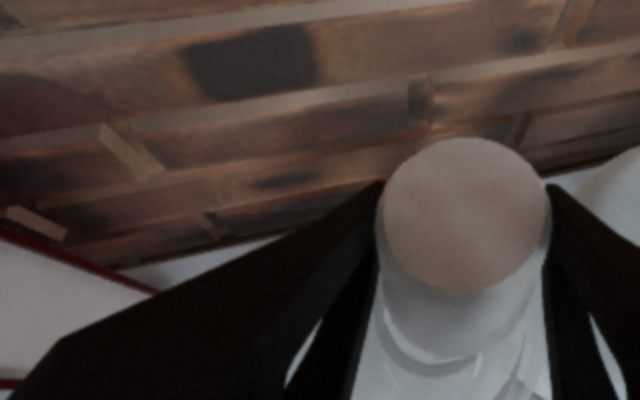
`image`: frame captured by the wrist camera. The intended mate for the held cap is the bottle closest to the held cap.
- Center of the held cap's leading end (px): [459, 269]
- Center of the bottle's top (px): [447, 284]
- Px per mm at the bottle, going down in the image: 4.4
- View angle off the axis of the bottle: 10°
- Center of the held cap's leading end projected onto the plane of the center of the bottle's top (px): [455, 275]

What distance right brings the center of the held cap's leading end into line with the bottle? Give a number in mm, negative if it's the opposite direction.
-2

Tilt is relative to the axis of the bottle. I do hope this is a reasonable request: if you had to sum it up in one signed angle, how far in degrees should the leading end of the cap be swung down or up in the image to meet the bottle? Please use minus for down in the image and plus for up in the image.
+14°

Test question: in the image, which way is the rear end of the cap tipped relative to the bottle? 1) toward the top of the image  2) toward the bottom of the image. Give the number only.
1

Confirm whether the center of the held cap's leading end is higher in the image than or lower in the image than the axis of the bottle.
Higher

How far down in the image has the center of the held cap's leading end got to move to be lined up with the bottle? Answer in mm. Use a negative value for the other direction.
2

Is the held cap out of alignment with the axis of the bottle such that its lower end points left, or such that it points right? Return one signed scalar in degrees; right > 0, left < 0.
4

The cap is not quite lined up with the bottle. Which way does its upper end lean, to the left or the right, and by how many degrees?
To the left, 4°
